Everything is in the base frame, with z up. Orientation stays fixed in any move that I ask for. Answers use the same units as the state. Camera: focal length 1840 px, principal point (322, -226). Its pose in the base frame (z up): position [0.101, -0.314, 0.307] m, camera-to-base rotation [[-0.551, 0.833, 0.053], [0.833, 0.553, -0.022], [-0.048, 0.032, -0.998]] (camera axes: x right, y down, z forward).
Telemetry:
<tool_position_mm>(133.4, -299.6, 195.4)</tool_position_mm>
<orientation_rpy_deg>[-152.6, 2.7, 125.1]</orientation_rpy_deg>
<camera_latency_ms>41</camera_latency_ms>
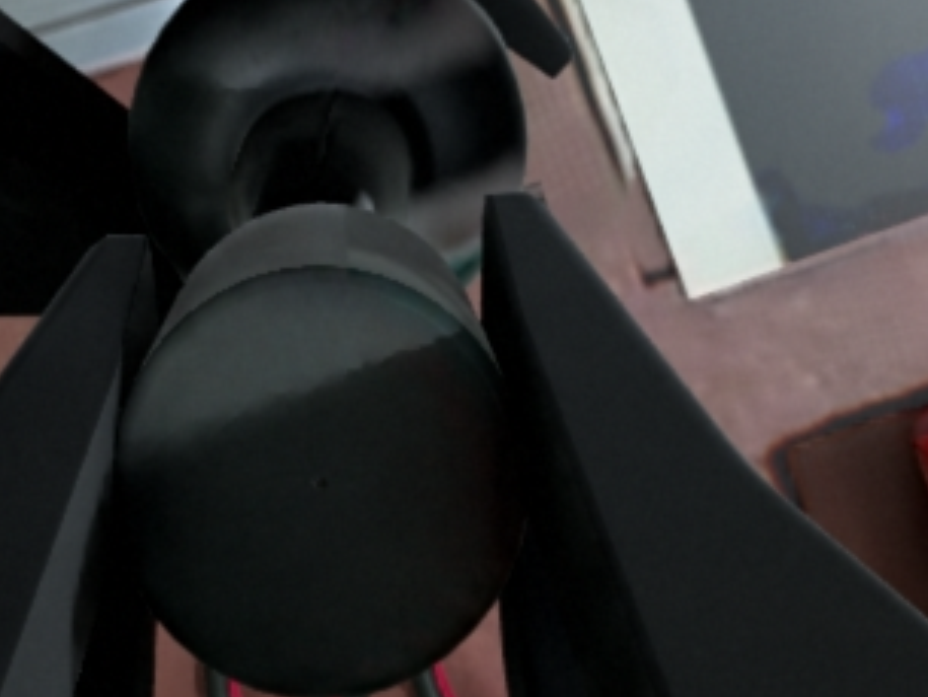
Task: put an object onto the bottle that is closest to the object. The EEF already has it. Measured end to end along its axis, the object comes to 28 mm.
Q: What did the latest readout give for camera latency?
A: 41 ms

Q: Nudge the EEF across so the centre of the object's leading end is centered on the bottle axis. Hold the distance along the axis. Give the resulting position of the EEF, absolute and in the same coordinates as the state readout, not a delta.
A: (130.3, -303.3, 195.4)
